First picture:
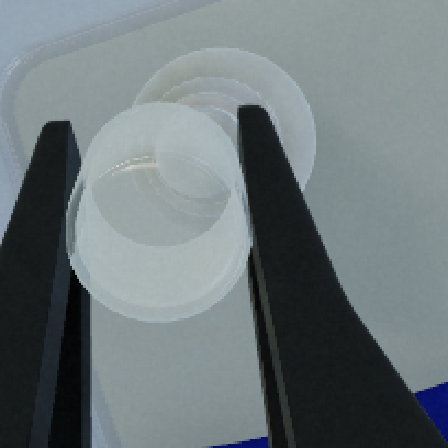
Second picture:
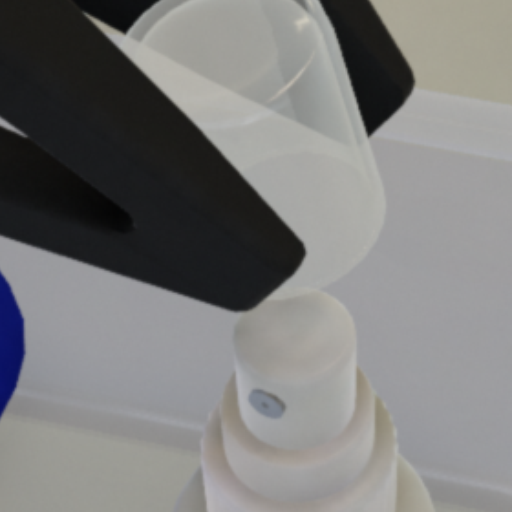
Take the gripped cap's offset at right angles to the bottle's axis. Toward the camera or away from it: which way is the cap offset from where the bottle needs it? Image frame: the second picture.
Away
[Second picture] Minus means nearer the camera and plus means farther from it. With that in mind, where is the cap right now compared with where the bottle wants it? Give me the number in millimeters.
+5 mm
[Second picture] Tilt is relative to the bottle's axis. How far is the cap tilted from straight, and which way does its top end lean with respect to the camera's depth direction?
2 degrees, top end away from the camera
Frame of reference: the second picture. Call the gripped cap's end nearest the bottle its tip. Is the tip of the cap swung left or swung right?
It's swung right.
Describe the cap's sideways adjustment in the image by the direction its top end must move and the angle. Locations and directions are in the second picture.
Right, 12°
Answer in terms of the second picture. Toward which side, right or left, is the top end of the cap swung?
left
